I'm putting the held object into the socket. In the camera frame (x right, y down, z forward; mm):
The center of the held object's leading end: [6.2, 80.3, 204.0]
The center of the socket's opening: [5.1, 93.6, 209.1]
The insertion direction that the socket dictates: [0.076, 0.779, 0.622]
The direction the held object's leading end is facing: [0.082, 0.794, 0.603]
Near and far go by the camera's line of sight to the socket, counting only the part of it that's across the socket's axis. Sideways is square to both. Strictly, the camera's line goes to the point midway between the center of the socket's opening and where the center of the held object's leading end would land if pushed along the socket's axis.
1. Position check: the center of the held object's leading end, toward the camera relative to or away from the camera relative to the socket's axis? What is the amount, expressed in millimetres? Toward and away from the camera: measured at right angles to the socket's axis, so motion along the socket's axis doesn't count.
away, 4.1 mm

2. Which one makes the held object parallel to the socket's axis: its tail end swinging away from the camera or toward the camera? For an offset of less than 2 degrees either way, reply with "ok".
ok

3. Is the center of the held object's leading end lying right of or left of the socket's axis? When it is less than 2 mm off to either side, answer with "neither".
right
